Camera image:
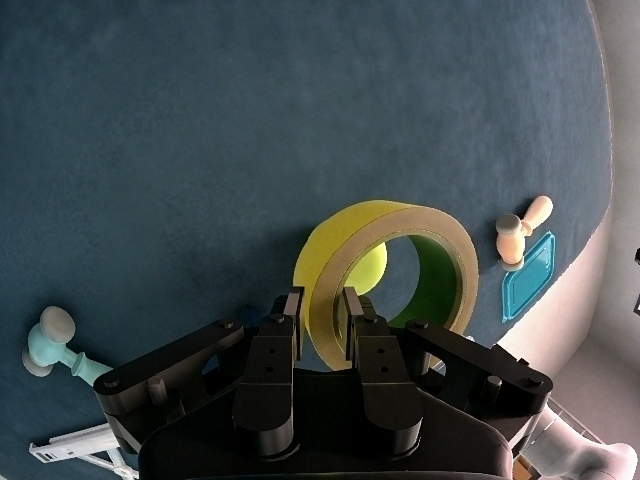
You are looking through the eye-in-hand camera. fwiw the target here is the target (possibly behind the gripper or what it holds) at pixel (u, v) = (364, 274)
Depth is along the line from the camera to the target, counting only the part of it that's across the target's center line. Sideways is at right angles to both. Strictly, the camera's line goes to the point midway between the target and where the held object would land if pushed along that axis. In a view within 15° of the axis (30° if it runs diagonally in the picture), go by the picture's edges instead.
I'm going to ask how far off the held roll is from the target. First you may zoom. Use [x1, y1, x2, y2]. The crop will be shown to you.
[230, 200, 490, 460]
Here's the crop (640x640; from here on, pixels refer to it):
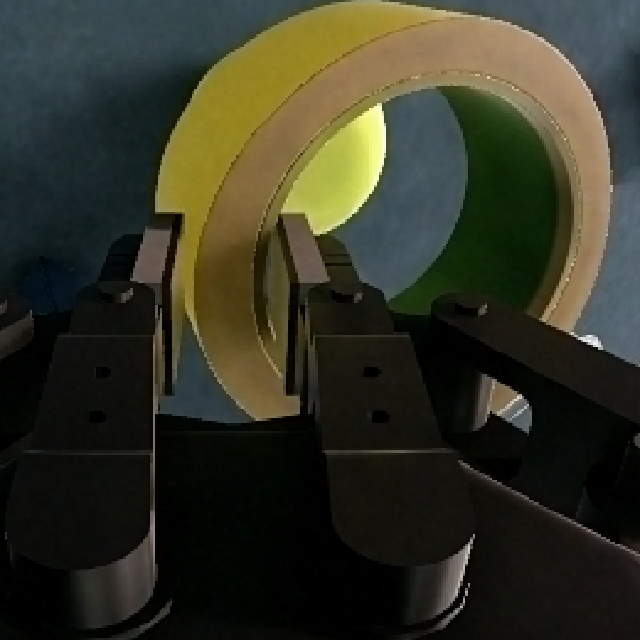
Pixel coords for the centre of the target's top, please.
(329, 183)
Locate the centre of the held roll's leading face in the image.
(347, 191)
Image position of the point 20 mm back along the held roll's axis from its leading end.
(378, 215)
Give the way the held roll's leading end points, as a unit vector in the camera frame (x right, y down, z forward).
[-0.23, -0.18, 0.96]
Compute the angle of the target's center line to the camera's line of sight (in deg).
39°
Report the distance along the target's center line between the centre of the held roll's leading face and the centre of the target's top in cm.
1.14 cm
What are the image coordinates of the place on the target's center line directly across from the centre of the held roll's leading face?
(349, 201)
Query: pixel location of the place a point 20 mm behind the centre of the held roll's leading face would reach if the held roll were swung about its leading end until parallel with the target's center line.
(385, 226)
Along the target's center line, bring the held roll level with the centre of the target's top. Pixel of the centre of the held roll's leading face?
(328, 173)
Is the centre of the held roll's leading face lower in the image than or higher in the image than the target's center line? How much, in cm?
higher, 0.17 cm
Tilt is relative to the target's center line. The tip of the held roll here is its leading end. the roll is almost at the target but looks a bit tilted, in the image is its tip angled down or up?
its tip is angled down.
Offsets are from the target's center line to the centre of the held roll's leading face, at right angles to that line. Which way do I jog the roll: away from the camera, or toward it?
away
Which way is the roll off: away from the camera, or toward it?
toward
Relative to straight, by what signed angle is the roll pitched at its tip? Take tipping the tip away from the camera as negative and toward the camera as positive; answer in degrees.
-12°
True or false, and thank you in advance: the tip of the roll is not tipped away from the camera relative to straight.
False
